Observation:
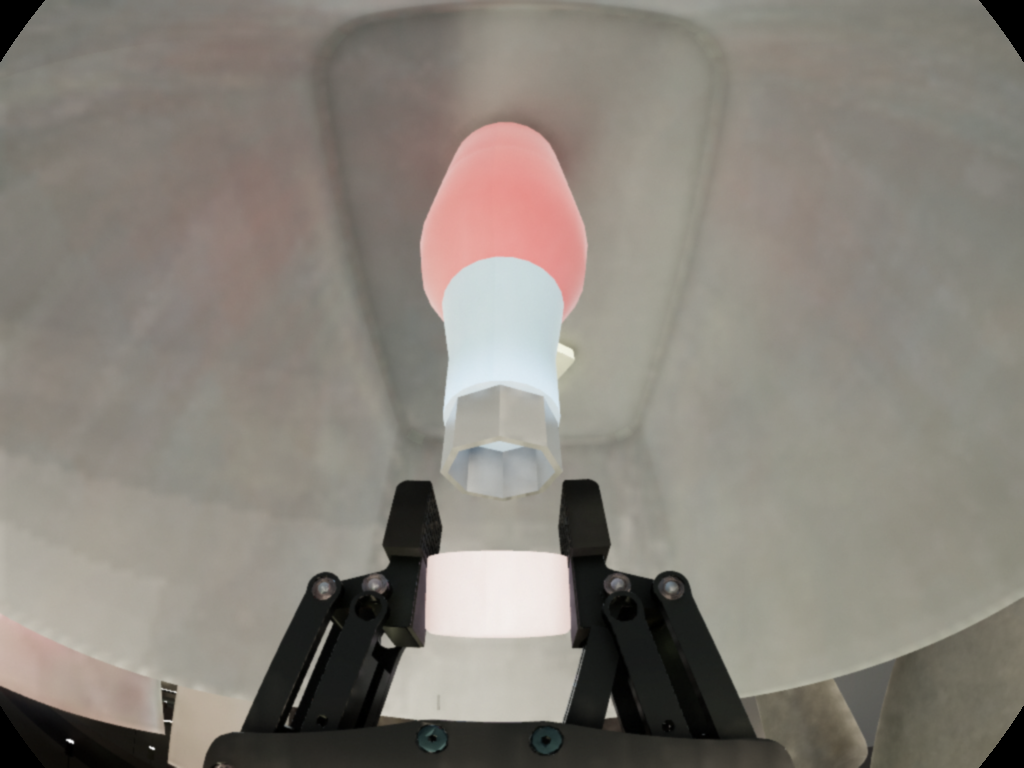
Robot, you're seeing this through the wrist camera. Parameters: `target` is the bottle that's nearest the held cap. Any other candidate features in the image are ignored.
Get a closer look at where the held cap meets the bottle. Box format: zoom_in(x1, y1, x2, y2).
zoom_in(320, 380, 630, 690)
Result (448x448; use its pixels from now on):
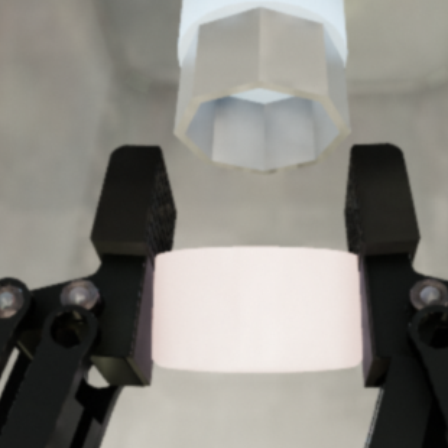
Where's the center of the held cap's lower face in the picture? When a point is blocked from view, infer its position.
[256, 262]
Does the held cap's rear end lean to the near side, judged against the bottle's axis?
No
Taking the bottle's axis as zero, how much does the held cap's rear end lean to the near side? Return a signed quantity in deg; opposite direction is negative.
-12
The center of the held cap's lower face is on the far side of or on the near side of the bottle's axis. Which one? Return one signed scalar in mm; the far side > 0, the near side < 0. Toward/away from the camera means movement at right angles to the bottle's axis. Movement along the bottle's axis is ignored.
14.4
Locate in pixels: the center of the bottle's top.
[262, 133]
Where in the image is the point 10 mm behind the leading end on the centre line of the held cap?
[257, 328]
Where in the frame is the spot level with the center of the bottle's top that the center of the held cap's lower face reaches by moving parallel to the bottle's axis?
[257, 180]
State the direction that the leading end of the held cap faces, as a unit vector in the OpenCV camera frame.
[-0.01, -0.85, 0.53]
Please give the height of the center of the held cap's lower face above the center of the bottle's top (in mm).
13.9
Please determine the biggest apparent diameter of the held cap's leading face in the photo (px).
204
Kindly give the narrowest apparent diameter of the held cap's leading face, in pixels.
27
